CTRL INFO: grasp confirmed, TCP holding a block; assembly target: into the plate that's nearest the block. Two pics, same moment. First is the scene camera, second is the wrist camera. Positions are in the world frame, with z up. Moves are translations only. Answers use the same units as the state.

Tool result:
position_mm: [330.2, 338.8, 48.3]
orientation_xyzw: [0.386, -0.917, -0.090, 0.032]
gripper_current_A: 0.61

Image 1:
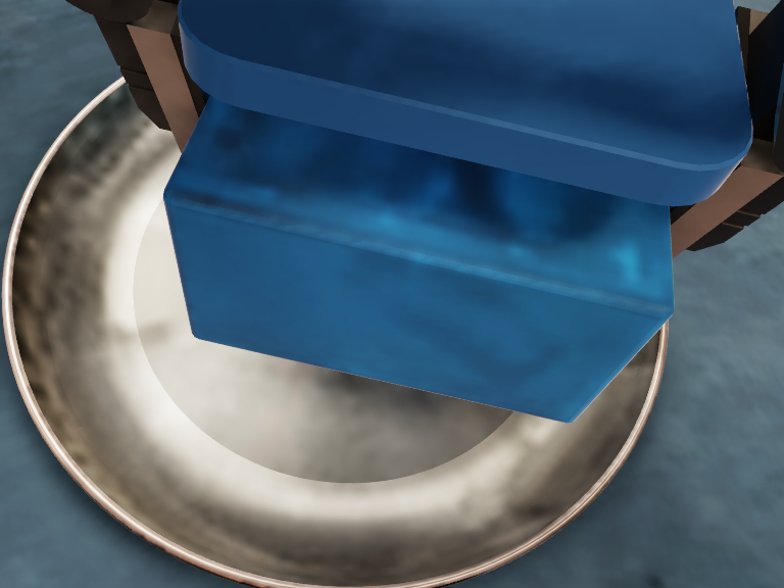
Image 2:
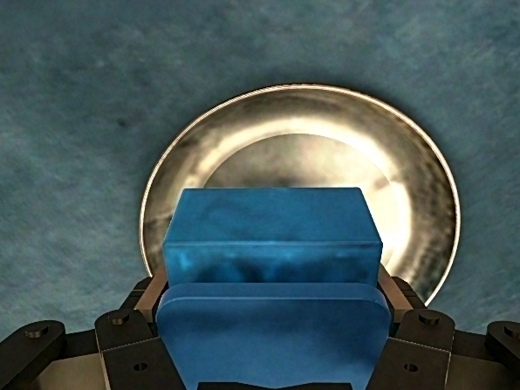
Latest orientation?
[0.386, -0.917, -0.090, 0.032]
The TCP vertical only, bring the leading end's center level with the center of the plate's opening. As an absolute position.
[330.2, 338.8, 29.5]
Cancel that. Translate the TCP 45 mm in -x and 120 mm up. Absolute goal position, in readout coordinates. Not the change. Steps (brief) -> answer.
Now at [330.2, 338.8, 48.3]
Move by [-45.0, 0.0, 120.0]
x: 330.2 - 45.0 = 285.2
y: 338.8 + 0.0 = 338.8
z: 48.3 + 120.0 = 168.3
Final answer: [285.2, 338.8, 168.3]
